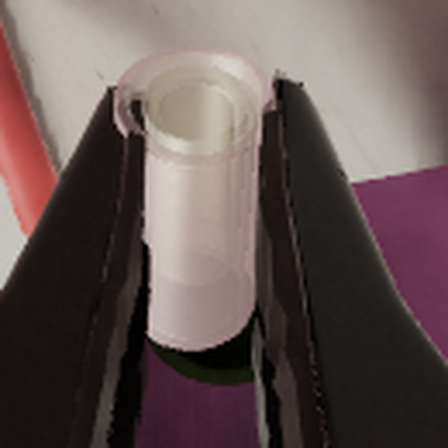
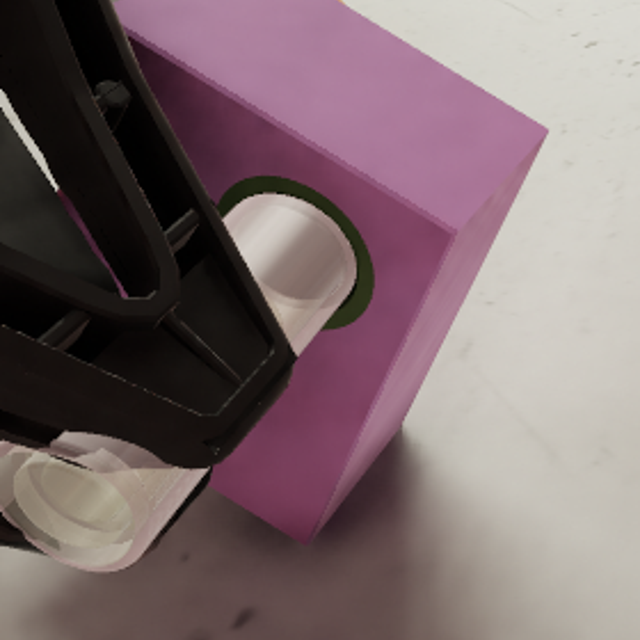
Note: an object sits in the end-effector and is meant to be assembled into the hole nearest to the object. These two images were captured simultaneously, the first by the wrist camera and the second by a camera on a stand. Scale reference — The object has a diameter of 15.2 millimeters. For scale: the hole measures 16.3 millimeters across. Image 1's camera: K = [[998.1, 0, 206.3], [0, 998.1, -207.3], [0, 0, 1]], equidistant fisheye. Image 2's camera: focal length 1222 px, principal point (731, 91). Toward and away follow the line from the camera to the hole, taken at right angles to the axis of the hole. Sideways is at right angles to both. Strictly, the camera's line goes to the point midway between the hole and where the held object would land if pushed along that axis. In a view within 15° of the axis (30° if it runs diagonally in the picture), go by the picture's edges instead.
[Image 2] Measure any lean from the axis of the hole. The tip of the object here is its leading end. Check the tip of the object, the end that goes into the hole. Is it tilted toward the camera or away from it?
Away from it
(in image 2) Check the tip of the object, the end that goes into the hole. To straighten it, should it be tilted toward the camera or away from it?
Toward the camera
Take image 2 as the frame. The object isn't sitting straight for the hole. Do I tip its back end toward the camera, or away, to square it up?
Away
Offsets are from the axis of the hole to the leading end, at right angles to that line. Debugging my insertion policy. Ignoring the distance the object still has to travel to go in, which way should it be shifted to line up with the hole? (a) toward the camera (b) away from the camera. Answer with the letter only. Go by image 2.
b
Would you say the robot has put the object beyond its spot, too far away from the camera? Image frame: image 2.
No
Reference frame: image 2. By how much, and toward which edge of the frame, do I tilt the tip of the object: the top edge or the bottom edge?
5° toward the bottom edge
